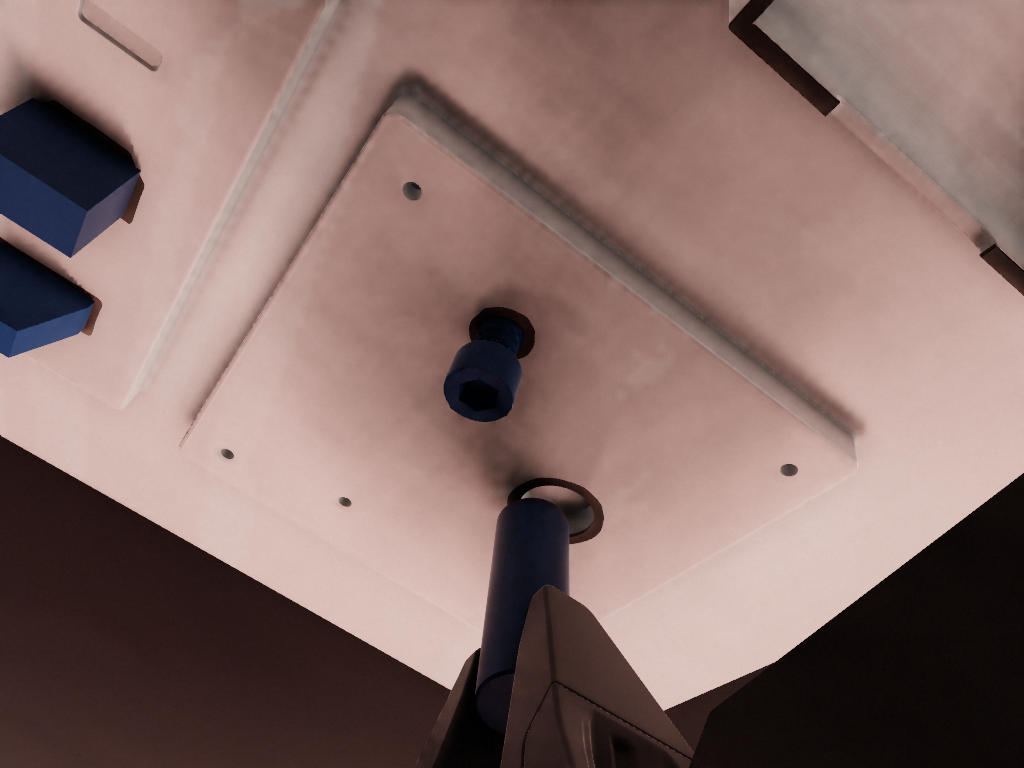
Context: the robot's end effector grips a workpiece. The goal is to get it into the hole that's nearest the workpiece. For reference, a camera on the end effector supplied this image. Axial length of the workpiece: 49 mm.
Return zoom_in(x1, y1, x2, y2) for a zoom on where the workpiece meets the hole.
zoom_in(400, 410, 650, 660)
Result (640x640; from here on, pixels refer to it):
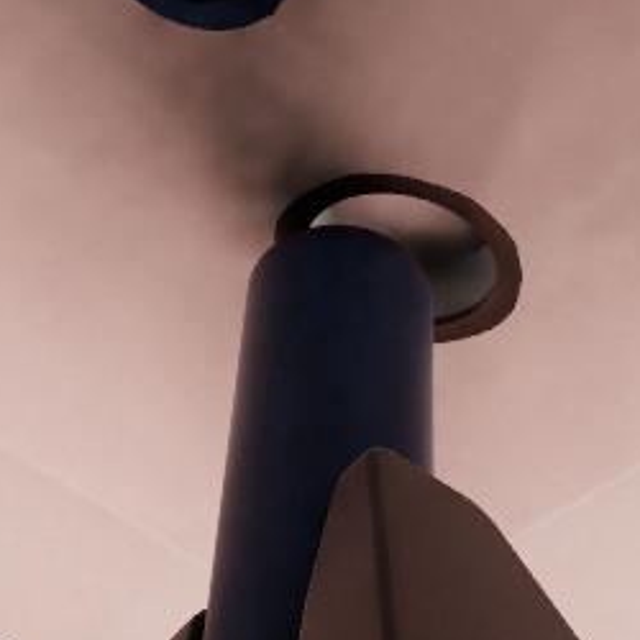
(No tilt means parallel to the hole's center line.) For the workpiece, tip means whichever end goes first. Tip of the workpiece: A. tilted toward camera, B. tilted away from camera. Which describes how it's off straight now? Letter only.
B
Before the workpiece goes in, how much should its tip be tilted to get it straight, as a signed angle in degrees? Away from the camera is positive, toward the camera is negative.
-14°
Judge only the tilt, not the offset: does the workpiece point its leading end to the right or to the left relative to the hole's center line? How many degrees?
7° left
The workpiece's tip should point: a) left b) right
b
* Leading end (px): (339,298)
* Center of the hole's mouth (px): (399,262)
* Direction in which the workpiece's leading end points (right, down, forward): [0.06, -0.45, 0.89]
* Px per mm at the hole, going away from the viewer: 7.5
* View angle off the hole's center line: 49°
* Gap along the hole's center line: 0.0054 m
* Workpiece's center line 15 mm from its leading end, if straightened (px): (304,439)
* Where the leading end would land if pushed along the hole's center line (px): (351,252)
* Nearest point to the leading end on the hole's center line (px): (389,308)
